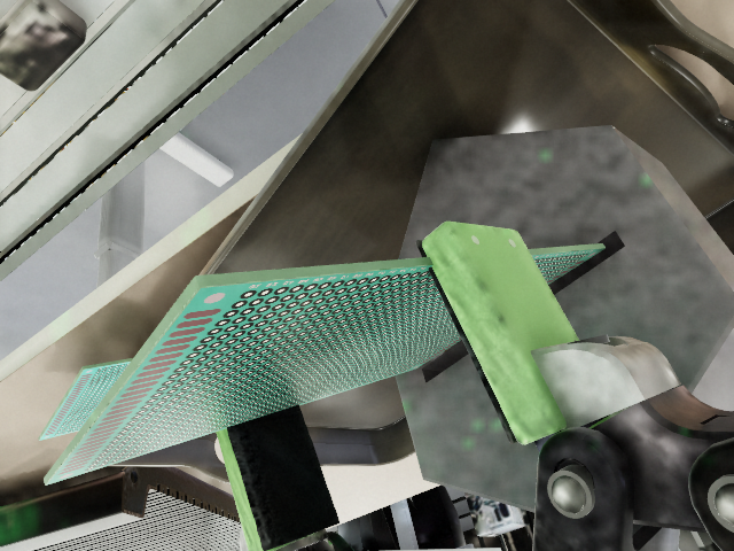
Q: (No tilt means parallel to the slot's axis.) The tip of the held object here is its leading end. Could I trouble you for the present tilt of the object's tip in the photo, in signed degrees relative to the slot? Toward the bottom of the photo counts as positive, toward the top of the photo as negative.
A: -15°
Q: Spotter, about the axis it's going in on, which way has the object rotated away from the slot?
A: Clockwise
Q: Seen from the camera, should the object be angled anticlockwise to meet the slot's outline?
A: Yes
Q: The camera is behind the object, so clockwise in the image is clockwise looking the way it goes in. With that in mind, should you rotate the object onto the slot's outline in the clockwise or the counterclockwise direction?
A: Rotate it in the counterclockwise direction.
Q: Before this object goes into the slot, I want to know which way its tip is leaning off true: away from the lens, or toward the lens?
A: Away from the lens
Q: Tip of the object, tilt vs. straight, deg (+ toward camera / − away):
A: -11°
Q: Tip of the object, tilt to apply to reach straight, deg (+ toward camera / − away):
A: 11°
